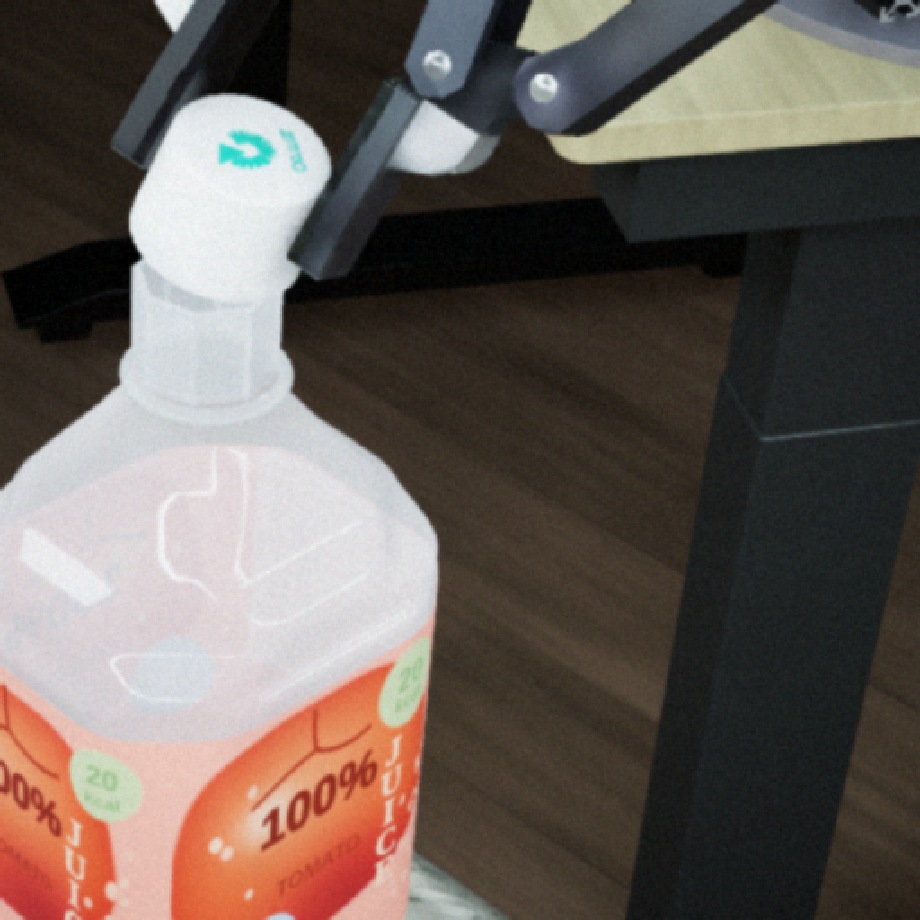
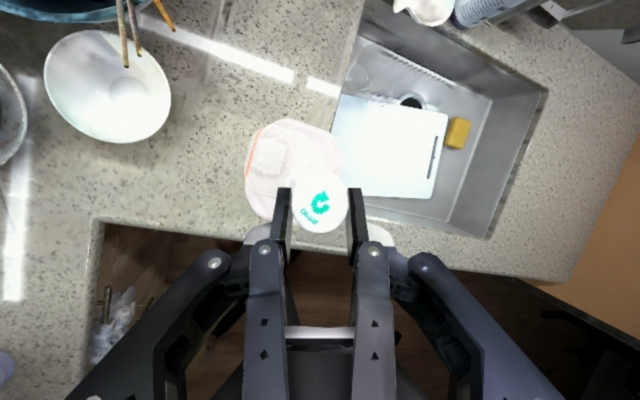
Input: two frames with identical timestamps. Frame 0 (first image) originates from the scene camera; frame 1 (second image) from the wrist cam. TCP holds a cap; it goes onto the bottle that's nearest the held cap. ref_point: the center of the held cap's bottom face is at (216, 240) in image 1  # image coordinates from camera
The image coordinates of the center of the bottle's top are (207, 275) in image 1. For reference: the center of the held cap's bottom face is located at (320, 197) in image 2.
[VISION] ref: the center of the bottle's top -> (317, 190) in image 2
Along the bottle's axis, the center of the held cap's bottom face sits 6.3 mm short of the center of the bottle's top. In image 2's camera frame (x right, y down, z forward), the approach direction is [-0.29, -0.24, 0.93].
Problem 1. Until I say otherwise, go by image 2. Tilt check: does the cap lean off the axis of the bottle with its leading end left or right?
right

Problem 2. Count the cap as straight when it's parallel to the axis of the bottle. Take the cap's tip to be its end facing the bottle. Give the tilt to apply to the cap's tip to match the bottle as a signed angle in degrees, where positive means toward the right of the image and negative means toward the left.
-17°

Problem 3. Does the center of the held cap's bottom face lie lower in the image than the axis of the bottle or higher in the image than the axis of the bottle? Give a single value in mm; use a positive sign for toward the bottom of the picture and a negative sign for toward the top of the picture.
3

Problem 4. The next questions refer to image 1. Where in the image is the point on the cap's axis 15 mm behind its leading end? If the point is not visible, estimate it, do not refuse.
(238, 180)

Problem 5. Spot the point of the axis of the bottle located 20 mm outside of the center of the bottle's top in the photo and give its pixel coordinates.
(210, 182)

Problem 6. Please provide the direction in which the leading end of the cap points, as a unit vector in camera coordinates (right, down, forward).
[-0.32, 0.68, 0.66]

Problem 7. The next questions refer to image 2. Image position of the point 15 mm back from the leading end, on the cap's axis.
(320, 203)

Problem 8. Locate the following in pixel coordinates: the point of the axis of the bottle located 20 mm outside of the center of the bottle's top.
(327, 198)

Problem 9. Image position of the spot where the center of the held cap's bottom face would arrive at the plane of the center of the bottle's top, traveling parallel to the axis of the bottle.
(317, 194)

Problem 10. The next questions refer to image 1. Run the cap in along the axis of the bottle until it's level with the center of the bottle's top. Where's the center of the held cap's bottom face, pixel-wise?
(215, 269)
